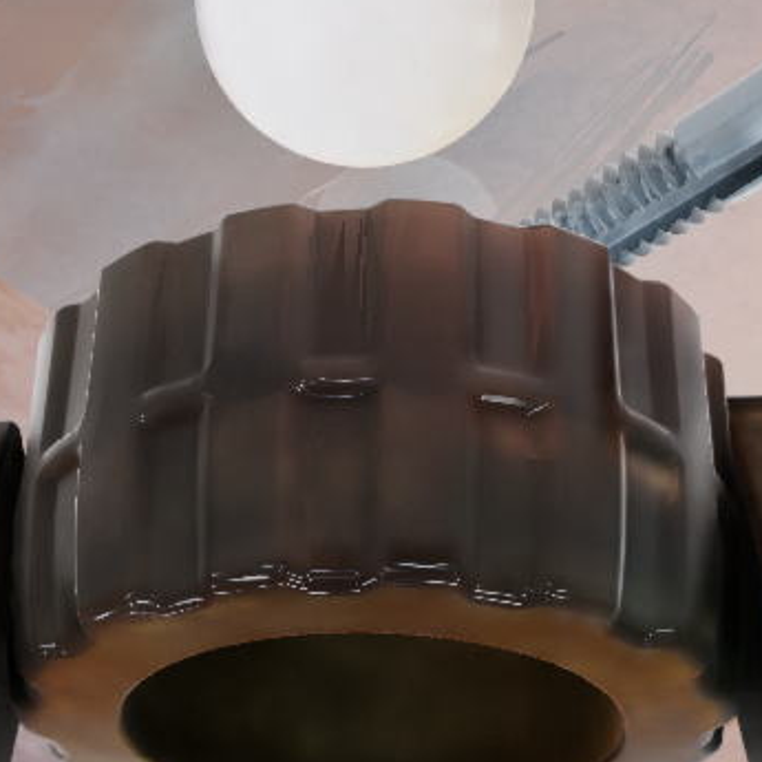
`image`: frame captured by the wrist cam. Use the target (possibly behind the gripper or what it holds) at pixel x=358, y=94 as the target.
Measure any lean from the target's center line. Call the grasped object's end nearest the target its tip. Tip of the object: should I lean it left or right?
Right.

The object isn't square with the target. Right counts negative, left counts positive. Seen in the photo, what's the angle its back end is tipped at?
-2°

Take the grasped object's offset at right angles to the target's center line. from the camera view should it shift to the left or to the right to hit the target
to the left

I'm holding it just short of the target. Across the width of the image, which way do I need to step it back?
To the left.

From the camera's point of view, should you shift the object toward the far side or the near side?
The near side

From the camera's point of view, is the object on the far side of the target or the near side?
The far side

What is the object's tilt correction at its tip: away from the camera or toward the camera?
The tip needs 14° away from the camera.

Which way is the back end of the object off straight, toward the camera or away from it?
Away from the camera, by 14°.
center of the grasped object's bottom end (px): [376, 398]
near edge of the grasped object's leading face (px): [396, 188]
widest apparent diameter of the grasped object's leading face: 686 px
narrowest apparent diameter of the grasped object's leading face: 360 px
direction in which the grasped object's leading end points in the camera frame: [0.03, -0.83, 0.55]
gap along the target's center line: 34 mm
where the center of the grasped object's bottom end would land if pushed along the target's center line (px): [388, 167]
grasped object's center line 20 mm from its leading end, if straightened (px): [367, 571]
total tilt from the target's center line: 14°
